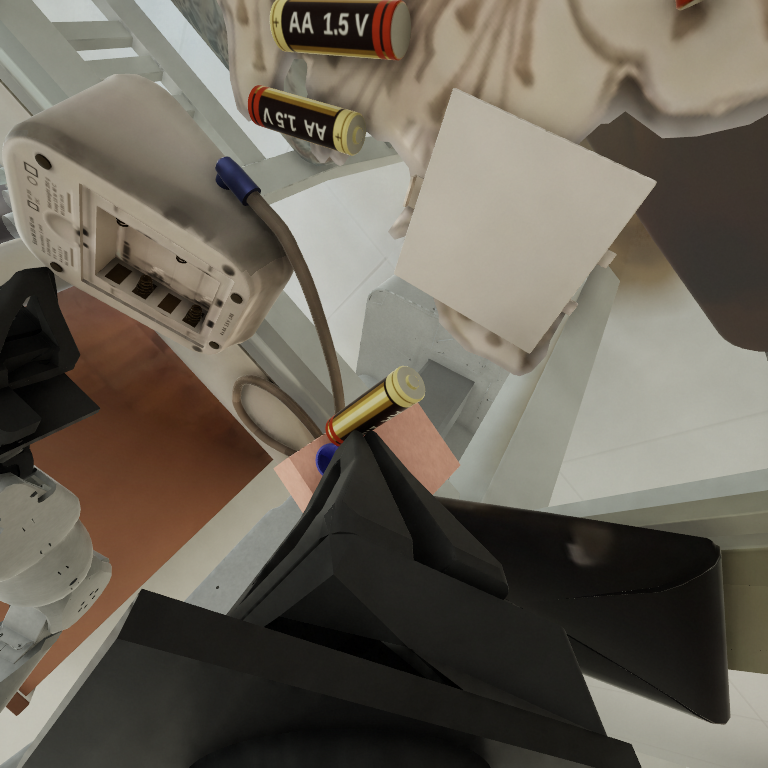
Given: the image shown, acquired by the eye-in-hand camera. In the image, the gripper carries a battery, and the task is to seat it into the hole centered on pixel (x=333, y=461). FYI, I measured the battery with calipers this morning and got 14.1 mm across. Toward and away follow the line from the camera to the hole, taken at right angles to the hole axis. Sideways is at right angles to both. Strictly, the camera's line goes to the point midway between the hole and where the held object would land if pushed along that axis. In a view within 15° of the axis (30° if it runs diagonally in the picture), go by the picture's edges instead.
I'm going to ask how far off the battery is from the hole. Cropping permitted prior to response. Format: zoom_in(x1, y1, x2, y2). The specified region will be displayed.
zoom_in(290, 350, 470, 530)
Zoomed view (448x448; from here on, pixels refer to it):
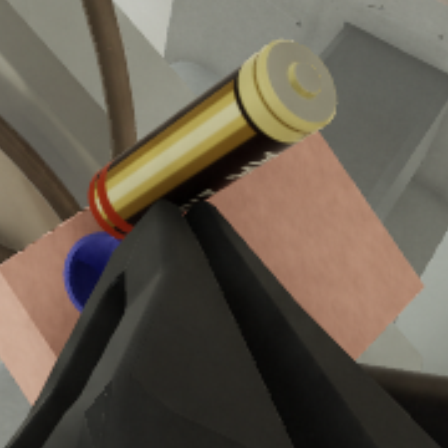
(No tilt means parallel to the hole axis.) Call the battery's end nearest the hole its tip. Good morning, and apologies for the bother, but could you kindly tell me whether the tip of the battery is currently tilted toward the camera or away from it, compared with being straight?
Toward
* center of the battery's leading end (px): (120,204)
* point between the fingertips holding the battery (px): (165,227)
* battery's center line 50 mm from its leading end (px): (308,77)
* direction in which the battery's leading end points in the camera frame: [-0.60, 0.44, 0.66]
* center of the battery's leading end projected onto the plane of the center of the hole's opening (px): (88,227)
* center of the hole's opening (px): (107,277)
